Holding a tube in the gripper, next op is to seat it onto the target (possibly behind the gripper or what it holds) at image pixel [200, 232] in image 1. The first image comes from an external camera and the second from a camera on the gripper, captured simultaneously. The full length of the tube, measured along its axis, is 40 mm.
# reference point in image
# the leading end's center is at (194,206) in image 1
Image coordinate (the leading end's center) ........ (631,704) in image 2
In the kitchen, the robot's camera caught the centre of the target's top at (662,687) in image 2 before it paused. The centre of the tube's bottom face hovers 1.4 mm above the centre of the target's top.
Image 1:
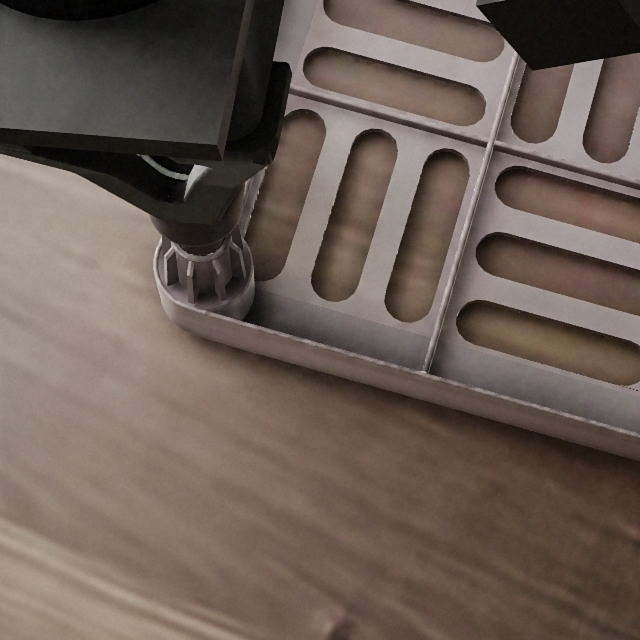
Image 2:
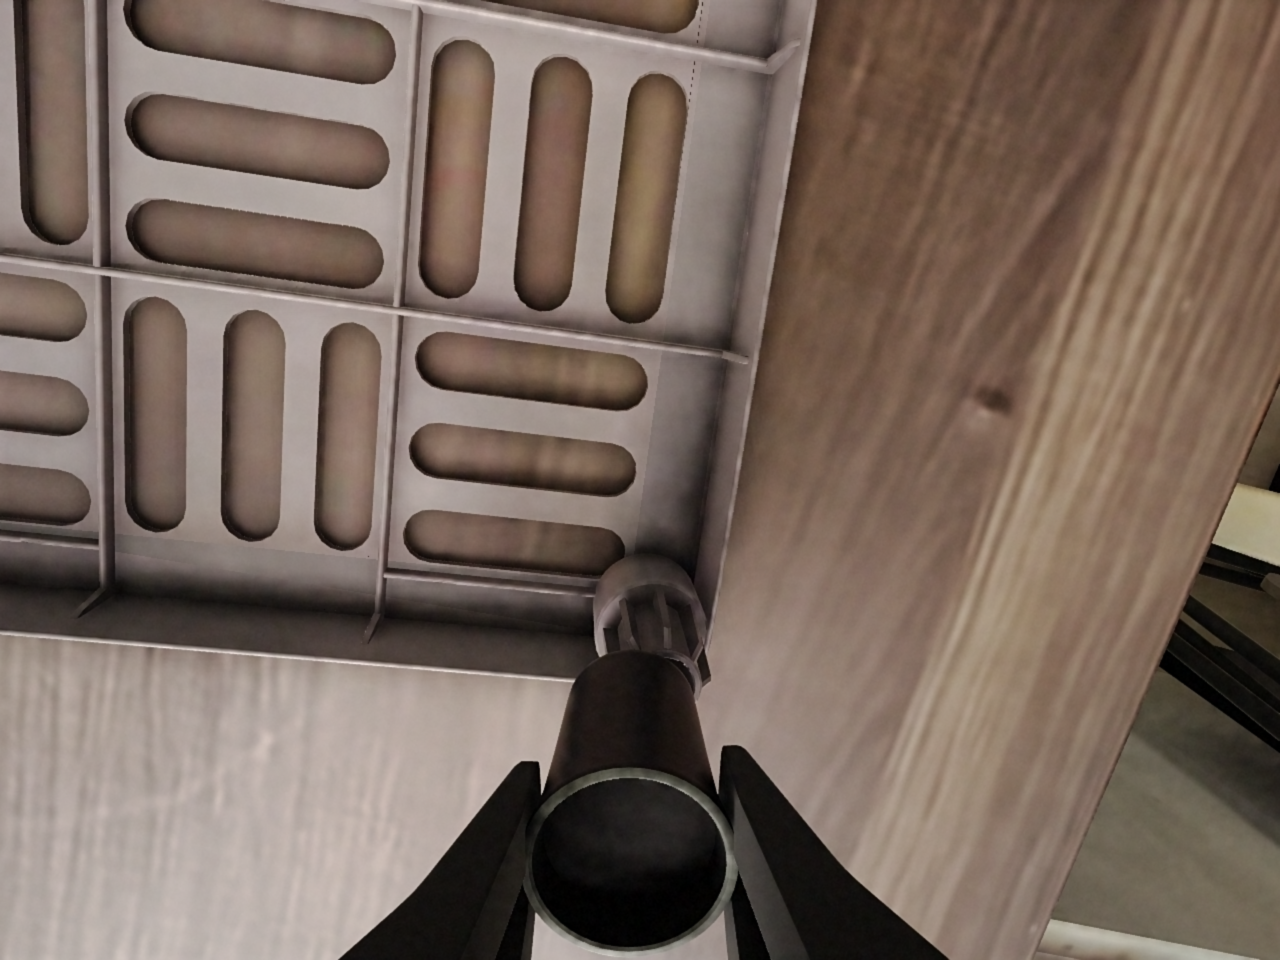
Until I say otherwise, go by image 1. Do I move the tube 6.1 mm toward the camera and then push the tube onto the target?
No. Swing the tube's rear end 4° toward the camera, pivoting on its leading end. Then make that move, and slide it straight on.
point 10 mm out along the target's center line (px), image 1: (199,216)
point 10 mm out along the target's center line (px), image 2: (669,716)
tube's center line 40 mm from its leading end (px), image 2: (629,866)
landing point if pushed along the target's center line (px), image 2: (630,700)
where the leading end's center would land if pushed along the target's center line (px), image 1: (195,208)
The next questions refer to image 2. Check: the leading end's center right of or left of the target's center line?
left
